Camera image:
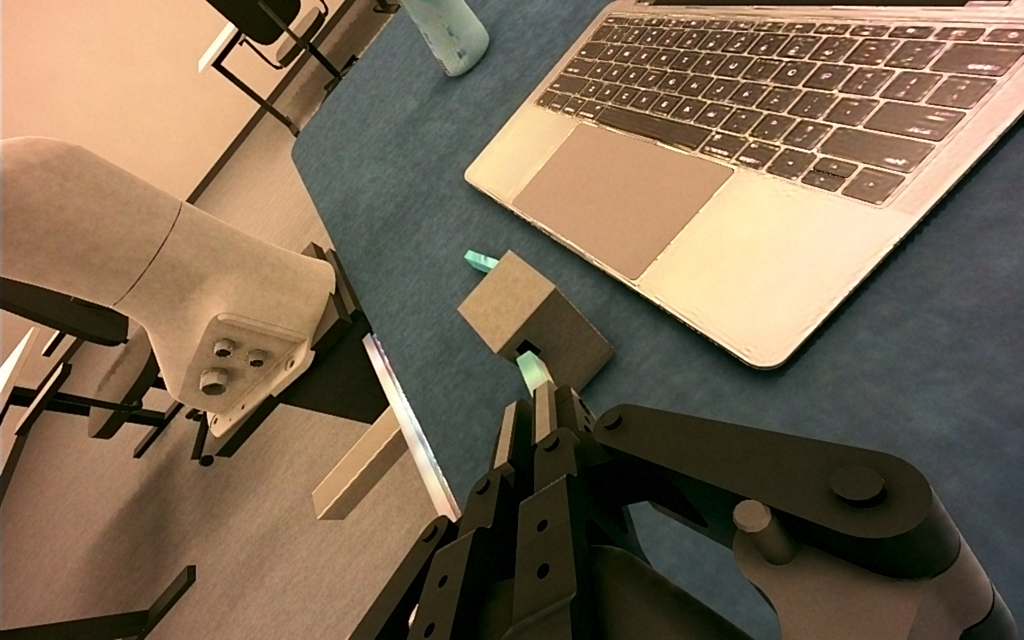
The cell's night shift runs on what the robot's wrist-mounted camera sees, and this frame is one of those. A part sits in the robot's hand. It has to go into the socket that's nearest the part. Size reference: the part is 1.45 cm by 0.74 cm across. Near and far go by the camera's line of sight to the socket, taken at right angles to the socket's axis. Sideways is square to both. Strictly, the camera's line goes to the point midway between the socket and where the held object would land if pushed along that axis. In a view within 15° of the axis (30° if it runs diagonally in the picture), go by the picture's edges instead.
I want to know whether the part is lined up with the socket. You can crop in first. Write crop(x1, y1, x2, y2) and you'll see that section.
crop(480, 310, 580, 410)
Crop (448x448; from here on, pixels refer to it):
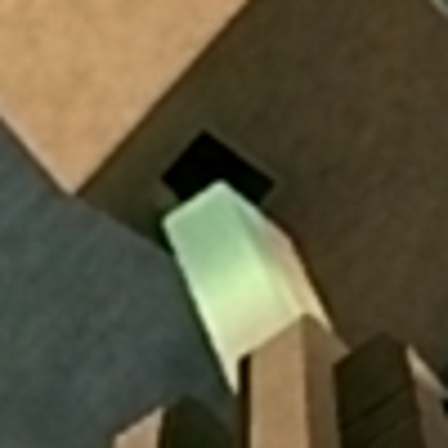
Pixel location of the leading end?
x=225, y=227
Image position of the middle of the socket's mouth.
x=212, y=189
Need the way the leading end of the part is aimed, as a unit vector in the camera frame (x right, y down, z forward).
[-0.31, -0.68, 0.67]
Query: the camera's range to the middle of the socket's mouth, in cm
17.9 cm
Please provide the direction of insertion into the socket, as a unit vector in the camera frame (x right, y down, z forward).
[-0.54, -0.54, 0.65]
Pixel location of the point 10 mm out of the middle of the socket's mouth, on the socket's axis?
x=268, y=248
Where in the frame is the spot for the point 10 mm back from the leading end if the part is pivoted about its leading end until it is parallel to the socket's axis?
x=283, y=289
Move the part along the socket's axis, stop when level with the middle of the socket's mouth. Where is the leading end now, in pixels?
x=196, y=196
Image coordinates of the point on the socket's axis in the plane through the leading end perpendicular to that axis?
x=241, y=220
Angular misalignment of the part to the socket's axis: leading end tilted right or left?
right
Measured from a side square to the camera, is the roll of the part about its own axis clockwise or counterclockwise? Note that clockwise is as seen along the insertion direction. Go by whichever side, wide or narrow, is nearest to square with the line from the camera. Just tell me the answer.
counterclockwise
